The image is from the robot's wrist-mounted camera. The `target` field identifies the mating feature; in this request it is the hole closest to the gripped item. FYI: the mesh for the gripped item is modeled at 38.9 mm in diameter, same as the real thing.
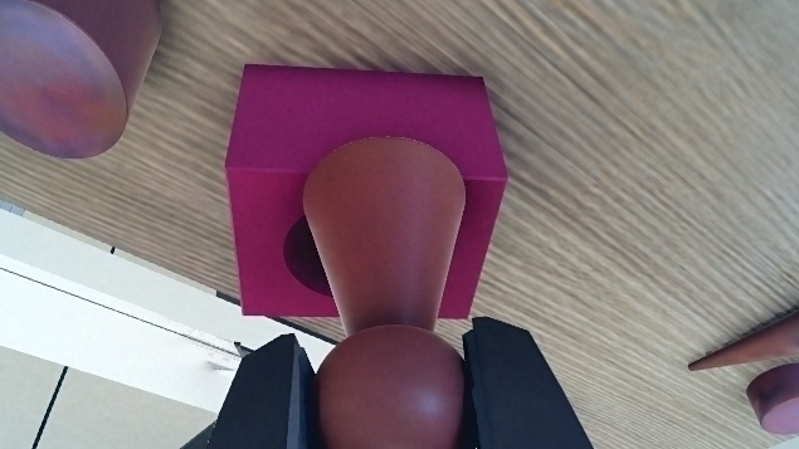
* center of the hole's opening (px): (360, 253)
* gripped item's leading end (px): (384, 198)
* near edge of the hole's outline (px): (357, 198)
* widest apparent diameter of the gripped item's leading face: 162 px
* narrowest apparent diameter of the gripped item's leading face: 118 px
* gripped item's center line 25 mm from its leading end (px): (388, 277)
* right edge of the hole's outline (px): (436, 251)
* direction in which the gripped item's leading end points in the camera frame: [-0.05, -0.71, 0.71]
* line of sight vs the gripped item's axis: 43°
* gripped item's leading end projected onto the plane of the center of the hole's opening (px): (384, 192)
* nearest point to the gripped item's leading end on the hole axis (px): (360, 259)
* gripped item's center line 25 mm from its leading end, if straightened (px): (388, 278)

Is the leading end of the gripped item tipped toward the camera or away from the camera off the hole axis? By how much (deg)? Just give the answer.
1° away

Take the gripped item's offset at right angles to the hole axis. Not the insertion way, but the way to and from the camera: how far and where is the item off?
22.2 mm too close to the camera

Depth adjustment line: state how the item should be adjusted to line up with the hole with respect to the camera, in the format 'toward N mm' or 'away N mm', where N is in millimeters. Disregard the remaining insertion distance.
away 22.2 mm
